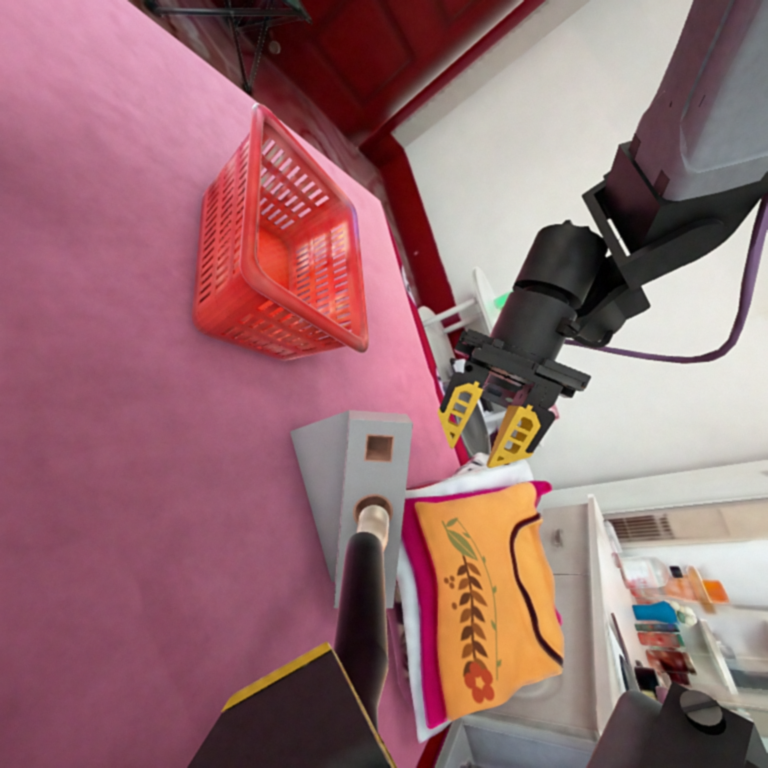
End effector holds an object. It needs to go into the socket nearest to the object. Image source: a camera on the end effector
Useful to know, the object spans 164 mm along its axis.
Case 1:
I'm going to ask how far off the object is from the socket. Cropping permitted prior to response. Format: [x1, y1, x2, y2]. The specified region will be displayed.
[290, 480, 450, 640]
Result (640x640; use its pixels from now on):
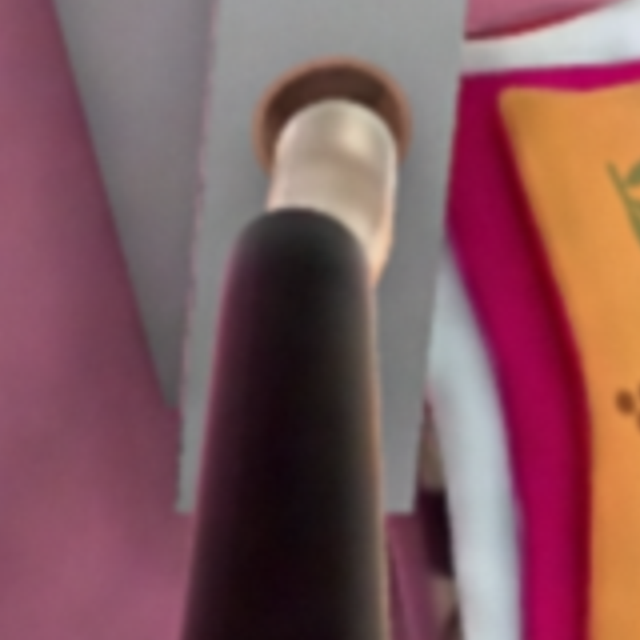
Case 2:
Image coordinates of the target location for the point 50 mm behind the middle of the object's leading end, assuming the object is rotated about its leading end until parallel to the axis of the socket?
(358, 319)
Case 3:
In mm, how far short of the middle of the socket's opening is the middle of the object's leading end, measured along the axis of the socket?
8.3 mm
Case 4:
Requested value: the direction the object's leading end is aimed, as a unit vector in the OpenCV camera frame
[-0.02, -0.10, 1.00]
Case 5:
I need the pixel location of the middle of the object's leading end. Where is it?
(335, 152)
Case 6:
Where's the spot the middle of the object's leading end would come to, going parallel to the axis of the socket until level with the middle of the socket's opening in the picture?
(332, 131)
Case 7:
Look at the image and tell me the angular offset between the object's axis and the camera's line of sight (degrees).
27.5°
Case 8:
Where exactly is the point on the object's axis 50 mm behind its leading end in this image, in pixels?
(332, 308)
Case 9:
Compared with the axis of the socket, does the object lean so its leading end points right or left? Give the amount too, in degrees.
right, 4.4°
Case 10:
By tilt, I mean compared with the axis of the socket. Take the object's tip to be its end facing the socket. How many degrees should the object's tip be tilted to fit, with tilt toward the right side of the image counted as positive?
-4.4°
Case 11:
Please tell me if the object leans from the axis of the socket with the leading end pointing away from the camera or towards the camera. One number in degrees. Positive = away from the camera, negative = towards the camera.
2.9
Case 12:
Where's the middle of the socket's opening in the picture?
(332, 129)
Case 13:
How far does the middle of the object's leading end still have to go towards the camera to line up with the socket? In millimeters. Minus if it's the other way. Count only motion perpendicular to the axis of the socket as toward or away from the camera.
0.3
